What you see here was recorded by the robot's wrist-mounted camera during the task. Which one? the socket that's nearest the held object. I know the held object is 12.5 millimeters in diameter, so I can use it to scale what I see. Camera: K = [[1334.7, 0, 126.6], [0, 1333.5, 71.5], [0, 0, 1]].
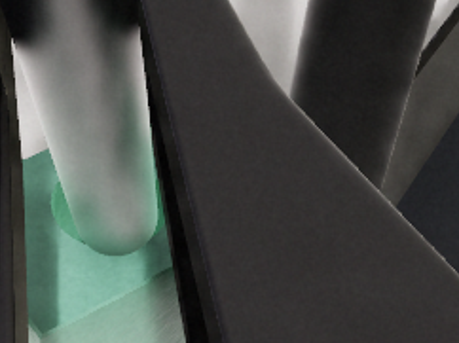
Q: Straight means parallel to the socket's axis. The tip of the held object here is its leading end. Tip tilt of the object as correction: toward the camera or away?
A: As correction, the tip should be tilted 27° toward the camera.
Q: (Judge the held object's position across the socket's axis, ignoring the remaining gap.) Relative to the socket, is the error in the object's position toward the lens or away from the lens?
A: Toward the lens
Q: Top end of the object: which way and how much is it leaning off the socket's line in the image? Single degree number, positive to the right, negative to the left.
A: -4°
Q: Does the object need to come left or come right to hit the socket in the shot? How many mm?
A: Left, 1.1 mm
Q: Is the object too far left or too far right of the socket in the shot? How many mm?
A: Right, 1.1 mm
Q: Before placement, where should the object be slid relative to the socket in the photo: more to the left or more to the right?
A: It should be slid more to the left.
